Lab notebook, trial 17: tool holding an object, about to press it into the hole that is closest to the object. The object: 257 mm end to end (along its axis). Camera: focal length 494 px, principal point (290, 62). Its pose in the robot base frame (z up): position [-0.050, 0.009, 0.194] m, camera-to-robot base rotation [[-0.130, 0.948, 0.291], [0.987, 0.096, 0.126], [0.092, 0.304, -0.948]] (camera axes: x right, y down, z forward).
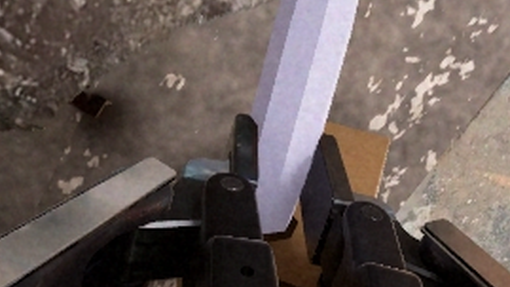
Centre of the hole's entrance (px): (263, 219)
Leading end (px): (262, 214)
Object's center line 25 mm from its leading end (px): (280, 148)
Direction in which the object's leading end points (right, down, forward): [-0.24, 0.92, 0.29]
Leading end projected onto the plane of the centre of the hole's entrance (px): (260, 225)
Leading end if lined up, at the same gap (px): (264, 208)

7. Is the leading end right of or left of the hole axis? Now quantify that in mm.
0.4 mm left

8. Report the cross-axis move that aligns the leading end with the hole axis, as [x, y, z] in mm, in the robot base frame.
[0.0, 0.9, -3.5]

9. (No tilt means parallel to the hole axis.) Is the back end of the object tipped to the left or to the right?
right

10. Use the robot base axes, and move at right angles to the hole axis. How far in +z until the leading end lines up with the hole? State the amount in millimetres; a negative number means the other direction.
-3.5

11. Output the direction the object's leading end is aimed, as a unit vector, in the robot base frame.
[0.99, -0.11, -0.02]

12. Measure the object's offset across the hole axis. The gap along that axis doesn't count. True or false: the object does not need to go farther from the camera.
False

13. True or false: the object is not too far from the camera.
True

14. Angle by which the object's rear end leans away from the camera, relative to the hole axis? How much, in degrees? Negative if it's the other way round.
0
